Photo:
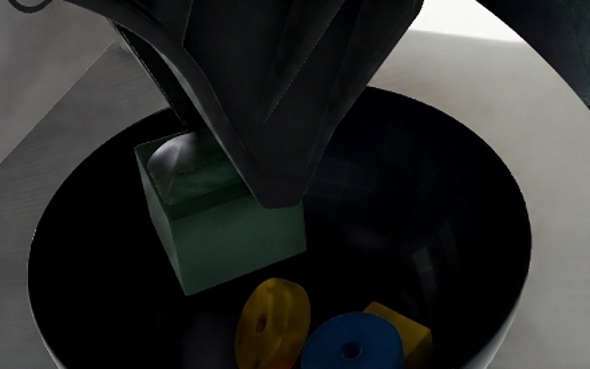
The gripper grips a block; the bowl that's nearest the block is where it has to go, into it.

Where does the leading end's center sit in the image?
(228, 235)

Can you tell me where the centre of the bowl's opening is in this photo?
(287, 218)

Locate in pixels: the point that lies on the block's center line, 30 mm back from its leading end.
(215, 161)

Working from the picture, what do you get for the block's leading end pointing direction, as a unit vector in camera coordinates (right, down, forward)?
[-0.02, 0.81, 0.59]

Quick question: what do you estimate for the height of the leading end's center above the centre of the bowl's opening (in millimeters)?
21 mm

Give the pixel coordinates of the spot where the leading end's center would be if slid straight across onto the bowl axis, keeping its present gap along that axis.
(284, 173)

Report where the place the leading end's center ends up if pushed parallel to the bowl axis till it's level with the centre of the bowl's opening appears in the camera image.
(234, 280)

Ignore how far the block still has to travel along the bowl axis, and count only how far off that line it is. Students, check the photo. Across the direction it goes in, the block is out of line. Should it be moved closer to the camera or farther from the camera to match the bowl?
Farther

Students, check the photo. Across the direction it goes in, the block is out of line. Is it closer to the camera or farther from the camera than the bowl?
Closer

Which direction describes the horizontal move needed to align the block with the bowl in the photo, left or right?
Right

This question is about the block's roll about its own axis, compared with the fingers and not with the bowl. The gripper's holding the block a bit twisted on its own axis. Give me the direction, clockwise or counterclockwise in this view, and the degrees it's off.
Clockwise, 10°

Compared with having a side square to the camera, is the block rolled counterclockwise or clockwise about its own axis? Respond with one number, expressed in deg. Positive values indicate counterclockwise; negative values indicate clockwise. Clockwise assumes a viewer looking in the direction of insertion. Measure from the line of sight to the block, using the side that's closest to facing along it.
13
